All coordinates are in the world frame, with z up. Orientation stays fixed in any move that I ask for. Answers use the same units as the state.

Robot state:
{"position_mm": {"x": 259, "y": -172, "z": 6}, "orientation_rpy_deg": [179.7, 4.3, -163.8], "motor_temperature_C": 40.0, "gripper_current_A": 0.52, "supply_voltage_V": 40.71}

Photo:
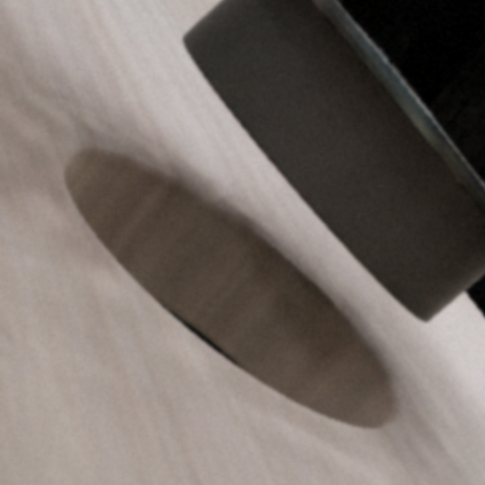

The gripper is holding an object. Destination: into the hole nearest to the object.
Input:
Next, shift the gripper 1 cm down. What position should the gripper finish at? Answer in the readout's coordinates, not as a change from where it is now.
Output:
{"x": 259, "y": -172, "z": -4}

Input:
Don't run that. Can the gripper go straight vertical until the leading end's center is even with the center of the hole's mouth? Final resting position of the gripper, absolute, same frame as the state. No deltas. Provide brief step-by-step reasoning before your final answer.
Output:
Now at {"x": 259, "y": -172, "z": 6}
Move by {"x": 0, "y": 0, "z": -12}
x: 259 + 0 = 259
y: -172 + 0 = -172
z: 6 - 12 = -6
So: {"x": 259, "y": -172, "z": -6}
